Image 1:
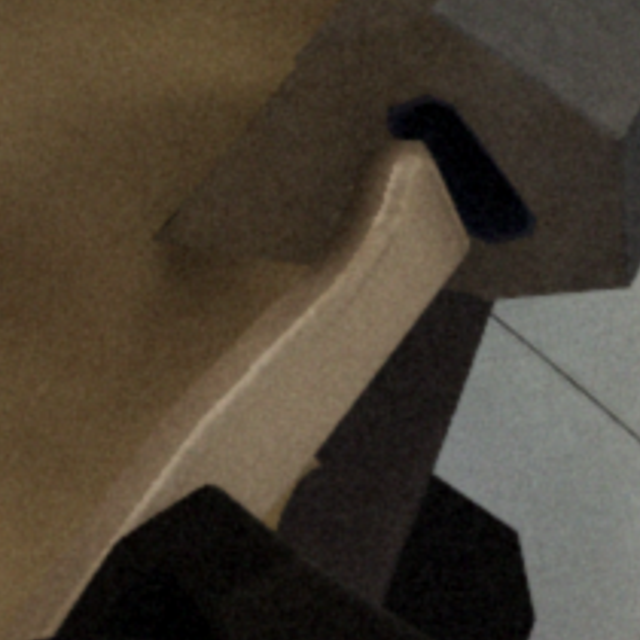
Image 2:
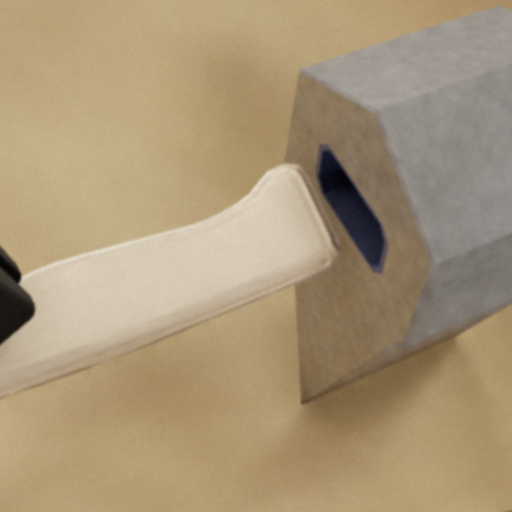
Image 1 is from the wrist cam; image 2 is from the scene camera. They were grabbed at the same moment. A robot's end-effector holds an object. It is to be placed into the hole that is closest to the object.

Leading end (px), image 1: (431, 189)
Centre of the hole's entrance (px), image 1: (461, 172)
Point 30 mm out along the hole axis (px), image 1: (353, 328)
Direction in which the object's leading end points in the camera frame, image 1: [0.62, -0.75, 0.26]
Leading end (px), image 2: (320, 213)
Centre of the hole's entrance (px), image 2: (350, 208)
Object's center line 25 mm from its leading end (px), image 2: (198, 259)
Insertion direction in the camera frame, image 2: [0.86, -0.33, 0.38]
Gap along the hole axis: 5.4 mm
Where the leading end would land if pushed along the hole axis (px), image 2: (344, 203)
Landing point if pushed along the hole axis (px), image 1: (449, 163)

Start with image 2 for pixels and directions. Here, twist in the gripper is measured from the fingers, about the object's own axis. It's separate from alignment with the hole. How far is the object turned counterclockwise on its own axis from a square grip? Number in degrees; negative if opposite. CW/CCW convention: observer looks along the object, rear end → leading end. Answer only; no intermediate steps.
-15

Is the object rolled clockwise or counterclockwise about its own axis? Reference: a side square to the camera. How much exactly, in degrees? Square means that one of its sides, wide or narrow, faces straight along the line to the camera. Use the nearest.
14° counterclockwise

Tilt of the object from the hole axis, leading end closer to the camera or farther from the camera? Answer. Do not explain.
Closer

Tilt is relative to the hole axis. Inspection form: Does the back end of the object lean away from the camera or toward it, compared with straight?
The back end leans 4° away from the camera.

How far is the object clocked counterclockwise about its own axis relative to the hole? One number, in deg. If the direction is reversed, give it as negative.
-17

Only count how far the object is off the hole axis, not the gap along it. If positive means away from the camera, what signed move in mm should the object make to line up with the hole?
-1.7 mm

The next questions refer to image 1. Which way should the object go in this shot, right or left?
It should go right.

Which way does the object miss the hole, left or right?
left

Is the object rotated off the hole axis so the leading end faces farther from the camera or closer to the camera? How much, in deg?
2° closer

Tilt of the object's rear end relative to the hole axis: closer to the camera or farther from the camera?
Farther
